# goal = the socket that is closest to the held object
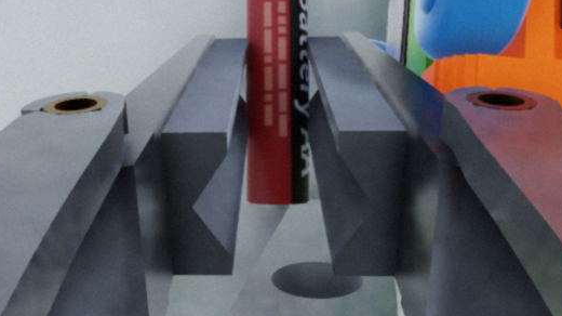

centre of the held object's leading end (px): [278, 208]
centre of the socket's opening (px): [316, 278]
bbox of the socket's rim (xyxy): [271, 261, 363, 298]
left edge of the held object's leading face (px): [247, 208]
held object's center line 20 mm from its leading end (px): [277, 117]
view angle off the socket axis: 67 deg
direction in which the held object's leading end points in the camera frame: [0.00, 1.00, -0.09]
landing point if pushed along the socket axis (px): [279, 266]
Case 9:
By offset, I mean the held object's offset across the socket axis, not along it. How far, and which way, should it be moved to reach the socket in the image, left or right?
8 mm right
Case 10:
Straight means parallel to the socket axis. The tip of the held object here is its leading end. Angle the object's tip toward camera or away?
away
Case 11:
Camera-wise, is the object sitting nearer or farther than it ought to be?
farther
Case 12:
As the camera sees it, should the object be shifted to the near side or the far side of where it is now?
the near side
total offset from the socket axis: 10 mm
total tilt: 12 deg
